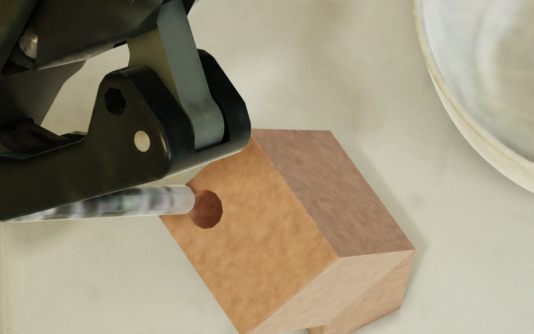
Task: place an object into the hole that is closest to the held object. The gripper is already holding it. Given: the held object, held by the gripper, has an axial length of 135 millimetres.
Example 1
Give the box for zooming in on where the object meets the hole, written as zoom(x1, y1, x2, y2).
zoom(160, 150, 290, 280)
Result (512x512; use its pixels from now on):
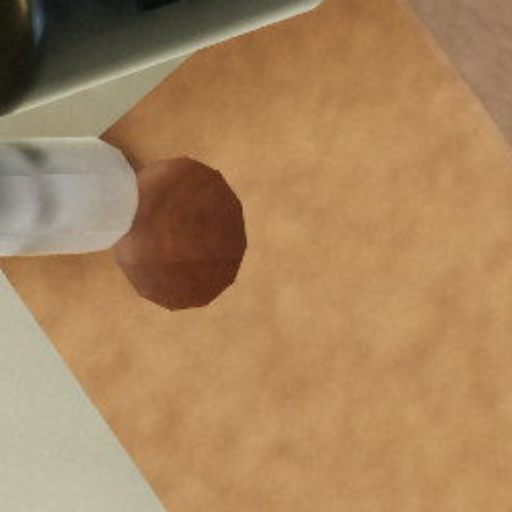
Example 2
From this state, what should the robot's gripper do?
Swing the object's tail end 7° toward the viewer, pivoting on its leading end. Shift the object 3.1 mm toward the bottom of the picture and 4.4 mm toward the viewer. Then slide it straight in.
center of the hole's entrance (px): (179, 233)
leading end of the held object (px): (99, 194)
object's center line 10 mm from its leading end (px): (17, 198)
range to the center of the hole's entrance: 59.4 cm
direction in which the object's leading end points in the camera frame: [0.54, -0.01, 0.84]
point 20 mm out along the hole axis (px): (44, 240)
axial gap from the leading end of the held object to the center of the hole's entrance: 3.7 mm
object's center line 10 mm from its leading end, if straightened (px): (31, 197)
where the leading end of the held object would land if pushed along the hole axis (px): (123, 193)
